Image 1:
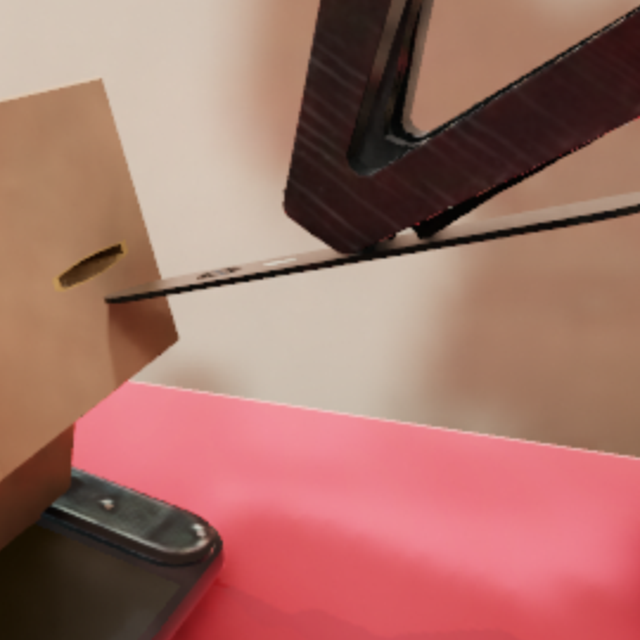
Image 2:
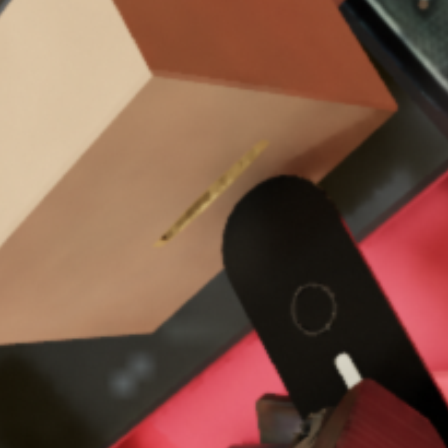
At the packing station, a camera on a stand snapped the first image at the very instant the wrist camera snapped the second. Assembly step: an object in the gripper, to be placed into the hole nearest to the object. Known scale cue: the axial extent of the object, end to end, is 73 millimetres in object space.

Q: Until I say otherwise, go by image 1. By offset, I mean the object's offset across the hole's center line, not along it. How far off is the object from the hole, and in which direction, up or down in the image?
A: 5.0 mm down
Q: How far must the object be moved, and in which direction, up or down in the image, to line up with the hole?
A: 5.0 mm up
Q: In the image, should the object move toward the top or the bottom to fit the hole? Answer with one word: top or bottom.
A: top
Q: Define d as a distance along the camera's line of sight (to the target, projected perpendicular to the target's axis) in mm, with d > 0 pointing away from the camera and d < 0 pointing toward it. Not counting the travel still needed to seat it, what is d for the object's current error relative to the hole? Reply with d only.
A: 3.2
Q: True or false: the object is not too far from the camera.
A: False
